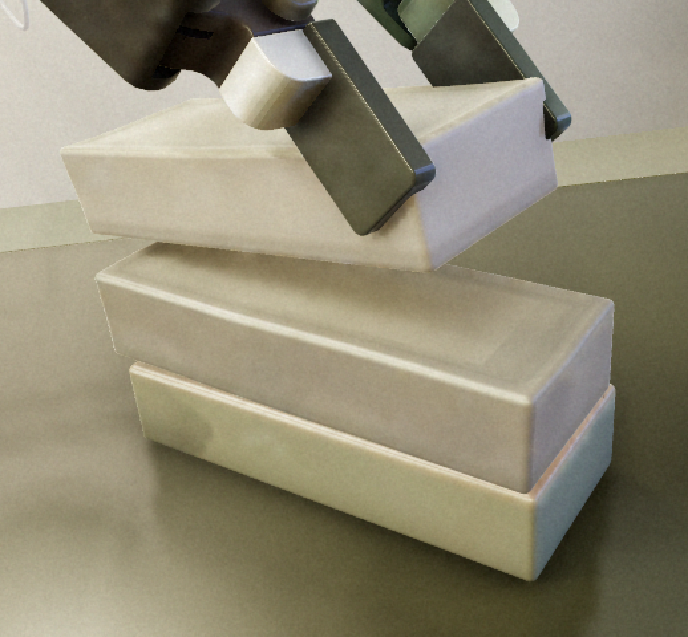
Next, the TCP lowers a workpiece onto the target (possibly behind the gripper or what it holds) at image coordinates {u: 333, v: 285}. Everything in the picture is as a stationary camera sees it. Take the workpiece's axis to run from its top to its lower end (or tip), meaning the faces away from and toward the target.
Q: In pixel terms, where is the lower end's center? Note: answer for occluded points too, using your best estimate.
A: (297,215)
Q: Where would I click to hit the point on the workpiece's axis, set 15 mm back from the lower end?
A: (282,159)
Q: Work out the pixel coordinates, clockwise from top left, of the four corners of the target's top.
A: (87,276), (206,209), (617,296), (527,401)
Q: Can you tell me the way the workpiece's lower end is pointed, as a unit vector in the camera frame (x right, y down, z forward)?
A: [0.24, 0.89, 0.39]
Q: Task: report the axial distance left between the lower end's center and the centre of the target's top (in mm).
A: 16.3
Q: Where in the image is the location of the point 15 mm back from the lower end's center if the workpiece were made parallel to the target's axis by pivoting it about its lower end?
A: (290,160)
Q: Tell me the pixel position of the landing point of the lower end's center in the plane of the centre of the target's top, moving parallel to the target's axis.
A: (304,271)
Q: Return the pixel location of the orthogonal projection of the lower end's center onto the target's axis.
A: (327,227)
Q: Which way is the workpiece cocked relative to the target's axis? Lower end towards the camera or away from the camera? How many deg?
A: 6 degrees towards
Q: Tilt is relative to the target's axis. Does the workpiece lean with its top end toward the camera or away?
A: away
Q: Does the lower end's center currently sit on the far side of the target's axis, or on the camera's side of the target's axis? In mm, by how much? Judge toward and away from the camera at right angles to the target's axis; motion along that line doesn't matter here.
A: 9.9 mm to the far side
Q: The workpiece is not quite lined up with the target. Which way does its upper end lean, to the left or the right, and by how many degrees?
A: To the left, 8°
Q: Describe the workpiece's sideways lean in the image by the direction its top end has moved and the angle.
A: Left, 8°
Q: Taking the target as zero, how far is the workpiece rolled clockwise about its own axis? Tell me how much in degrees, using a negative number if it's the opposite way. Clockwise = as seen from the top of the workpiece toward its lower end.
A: 8
